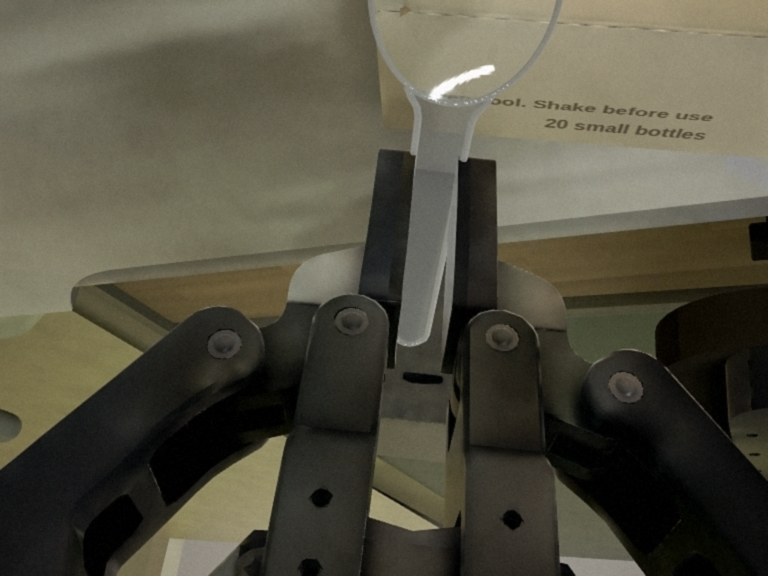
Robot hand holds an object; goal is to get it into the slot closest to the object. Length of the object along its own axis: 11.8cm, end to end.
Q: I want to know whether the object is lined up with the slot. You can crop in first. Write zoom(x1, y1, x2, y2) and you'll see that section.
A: zoom(290, 220, 480, 410)
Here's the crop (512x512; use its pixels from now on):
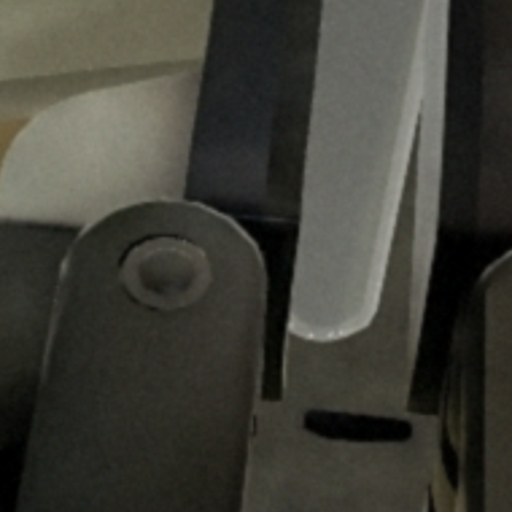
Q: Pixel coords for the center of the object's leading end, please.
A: (316, 334)
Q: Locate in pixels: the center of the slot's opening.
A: (356, 427)
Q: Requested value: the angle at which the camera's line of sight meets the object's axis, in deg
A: 33
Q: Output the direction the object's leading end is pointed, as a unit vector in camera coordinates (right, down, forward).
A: [-0.07, 0.59, 0.80]
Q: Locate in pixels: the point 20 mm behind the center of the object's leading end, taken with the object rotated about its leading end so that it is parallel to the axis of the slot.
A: (330, 250)
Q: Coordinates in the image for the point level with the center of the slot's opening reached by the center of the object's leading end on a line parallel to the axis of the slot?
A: (305, 395)
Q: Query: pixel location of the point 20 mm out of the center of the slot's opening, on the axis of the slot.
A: (373, 358)
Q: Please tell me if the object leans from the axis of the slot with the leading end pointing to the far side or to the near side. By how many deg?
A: 11° to the near side
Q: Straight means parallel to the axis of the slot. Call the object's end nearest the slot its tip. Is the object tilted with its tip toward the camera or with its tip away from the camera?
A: It's tilted 11° with its tip toward the camera.
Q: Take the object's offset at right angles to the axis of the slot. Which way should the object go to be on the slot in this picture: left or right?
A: right
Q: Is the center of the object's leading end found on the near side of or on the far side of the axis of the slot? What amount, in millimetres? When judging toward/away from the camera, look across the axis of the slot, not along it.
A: 2 mm to the far side
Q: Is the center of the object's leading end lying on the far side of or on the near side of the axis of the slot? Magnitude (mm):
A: 2 mm to the far side
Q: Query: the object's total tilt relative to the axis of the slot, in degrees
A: 11
